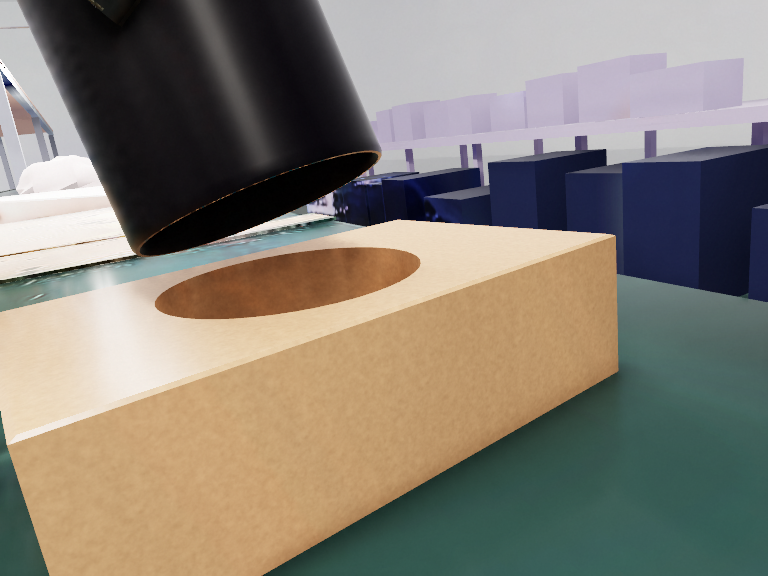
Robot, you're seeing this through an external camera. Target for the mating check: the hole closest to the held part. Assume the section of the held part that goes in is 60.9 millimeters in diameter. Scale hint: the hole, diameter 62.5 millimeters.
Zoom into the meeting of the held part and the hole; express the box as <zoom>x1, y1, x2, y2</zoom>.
<zoom>80, 40, 550, 510</zoom>
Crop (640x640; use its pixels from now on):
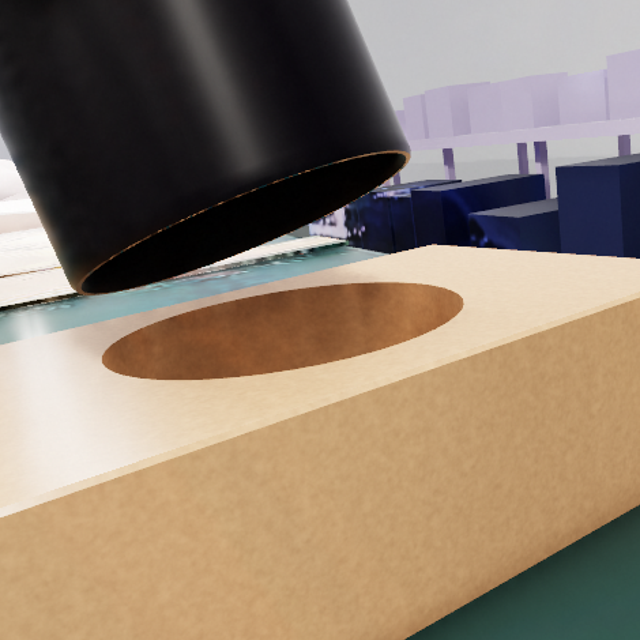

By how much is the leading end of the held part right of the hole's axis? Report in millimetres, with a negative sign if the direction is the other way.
-3.5

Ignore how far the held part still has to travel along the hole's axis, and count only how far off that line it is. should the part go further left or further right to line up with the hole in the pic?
further right

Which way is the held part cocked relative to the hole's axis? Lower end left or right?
right

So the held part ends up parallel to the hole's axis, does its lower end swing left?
yes

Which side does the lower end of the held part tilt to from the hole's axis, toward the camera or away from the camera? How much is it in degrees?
toward, 13.7°

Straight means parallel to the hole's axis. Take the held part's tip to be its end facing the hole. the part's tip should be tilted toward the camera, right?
no

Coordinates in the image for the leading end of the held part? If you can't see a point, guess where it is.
(250, 226)

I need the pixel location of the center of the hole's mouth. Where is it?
(287, 321)

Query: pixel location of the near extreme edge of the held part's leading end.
(229, 198)

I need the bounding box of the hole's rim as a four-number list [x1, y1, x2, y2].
[101, 282, 463, 379]

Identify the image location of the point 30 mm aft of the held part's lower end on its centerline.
(178, 63)

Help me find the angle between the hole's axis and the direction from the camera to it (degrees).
77.7°

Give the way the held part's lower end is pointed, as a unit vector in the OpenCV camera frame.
[0.40, 0.92, 0.06]

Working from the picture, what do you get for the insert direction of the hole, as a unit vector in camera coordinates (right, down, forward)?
[0.12, 0.96, 0.26]

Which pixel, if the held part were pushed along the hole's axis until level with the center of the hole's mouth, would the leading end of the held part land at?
(267, 323)

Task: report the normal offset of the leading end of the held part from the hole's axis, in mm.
3.7 mm

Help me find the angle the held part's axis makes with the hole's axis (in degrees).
19.4°
